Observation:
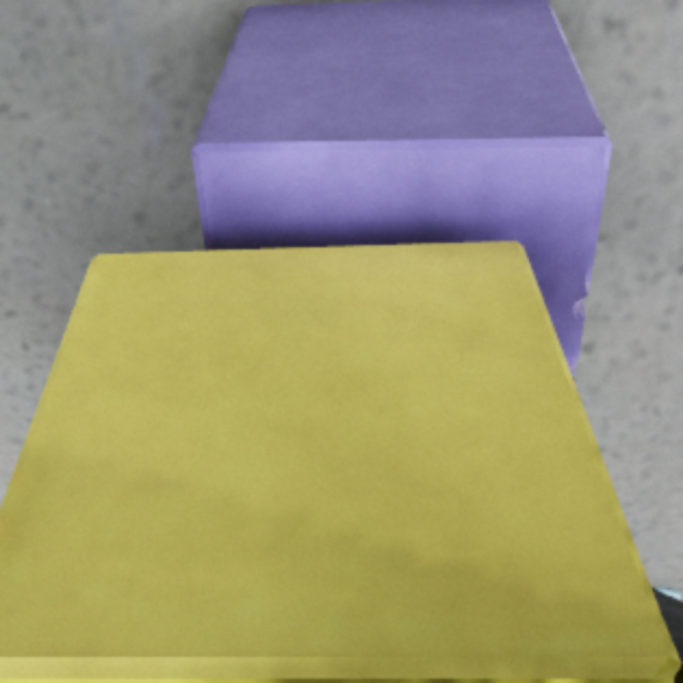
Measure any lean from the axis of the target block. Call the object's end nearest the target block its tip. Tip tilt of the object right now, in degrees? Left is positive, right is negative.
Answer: +4°

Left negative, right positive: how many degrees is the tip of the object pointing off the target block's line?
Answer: -4°

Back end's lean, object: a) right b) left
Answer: a

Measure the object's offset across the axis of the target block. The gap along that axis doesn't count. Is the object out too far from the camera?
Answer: Yes

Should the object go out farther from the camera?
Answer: No

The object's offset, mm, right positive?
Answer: -11.3 mm

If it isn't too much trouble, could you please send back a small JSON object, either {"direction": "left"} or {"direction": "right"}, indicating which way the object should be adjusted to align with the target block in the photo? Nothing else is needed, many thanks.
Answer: {"direction": "right"}

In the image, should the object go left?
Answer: No
